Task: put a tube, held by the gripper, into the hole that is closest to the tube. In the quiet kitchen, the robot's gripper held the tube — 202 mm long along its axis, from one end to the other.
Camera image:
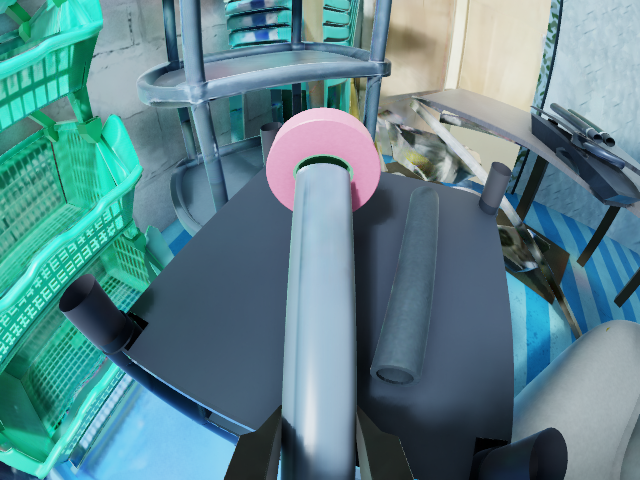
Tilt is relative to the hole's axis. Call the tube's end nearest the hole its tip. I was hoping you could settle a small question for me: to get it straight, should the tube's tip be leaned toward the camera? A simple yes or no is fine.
No

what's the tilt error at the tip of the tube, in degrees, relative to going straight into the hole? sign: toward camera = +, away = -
+19°

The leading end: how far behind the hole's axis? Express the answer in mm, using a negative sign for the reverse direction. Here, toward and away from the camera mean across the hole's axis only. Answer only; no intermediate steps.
-2
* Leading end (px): (323, 176)
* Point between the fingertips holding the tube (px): (319, 408)
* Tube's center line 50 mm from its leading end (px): (322, 248)
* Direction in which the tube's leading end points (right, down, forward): [0.02, -0.87, 0.49]
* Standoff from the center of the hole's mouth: 7 mm
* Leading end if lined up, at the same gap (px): (323, 179)
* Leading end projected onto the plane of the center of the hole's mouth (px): (323, 171)
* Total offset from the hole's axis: 2 mm
